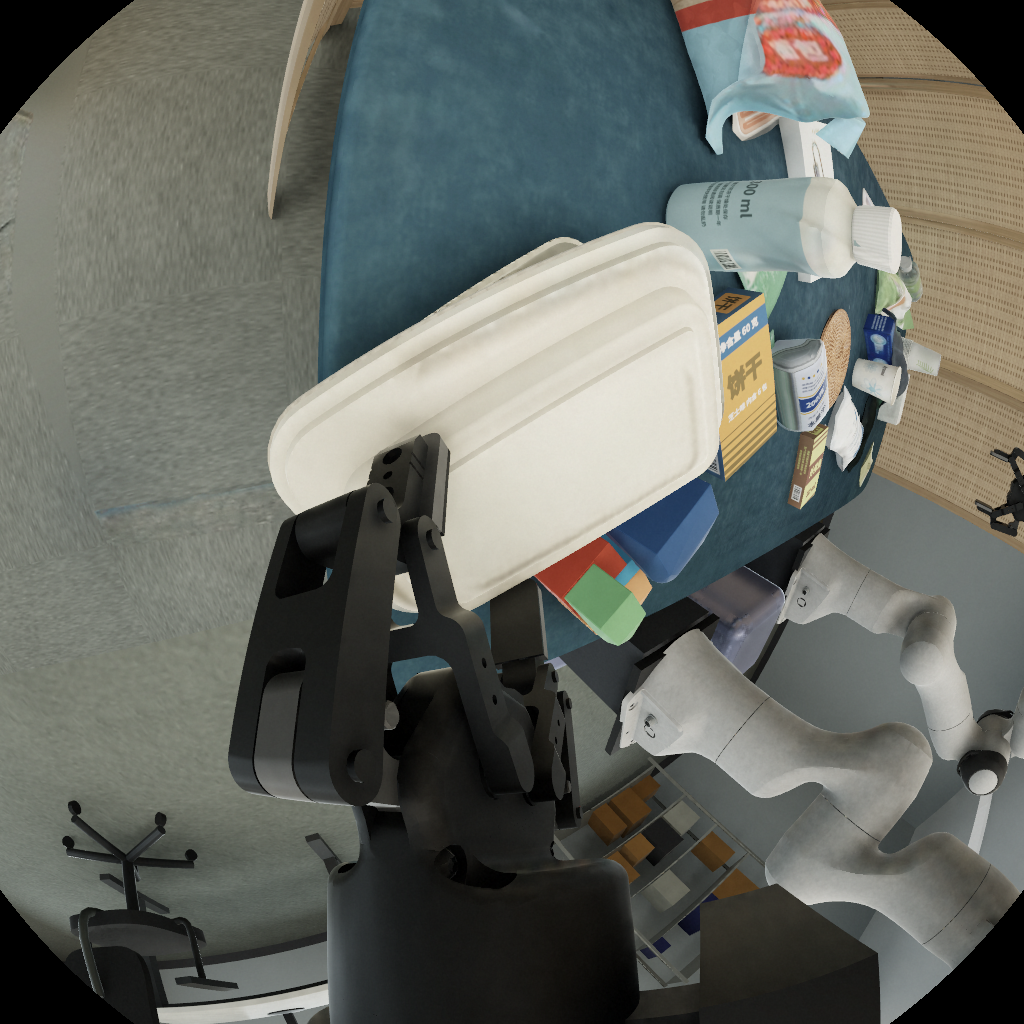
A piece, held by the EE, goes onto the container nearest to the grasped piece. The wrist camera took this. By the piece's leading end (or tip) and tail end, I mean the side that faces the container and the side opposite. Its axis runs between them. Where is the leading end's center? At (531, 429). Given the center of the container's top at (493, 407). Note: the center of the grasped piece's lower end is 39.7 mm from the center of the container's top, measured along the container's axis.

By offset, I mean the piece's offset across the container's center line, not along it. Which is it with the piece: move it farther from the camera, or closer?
Move it farther from the camera, 5 mm.
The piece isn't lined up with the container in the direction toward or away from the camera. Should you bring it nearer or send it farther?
Farther
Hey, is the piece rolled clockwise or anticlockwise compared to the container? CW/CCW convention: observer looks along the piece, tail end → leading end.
clockwise
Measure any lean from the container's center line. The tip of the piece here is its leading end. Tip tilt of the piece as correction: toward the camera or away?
As correction, the tip should be tilted 5° toward the camera.
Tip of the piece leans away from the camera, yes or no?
Yes
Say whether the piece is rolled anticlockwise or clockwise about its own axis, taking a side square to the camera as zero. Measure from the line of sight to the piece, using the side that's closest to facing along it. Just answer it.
clockwise
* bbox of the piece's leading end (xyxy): [270, 224, 715, 601]
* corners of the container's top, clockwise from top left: (264, 444), (582, 223), (642, 393), (412, 595)
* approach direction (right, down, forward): [-0.53, -0.41, 0.74]
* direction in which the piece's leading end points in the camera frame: [-0.36, -0.58, 0.73]
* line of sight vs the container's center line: 33°
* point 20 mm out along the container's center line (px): (515, 417)
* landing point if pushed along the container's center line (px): (483, 407)
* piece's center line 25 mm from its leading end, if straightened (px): (570, 448)
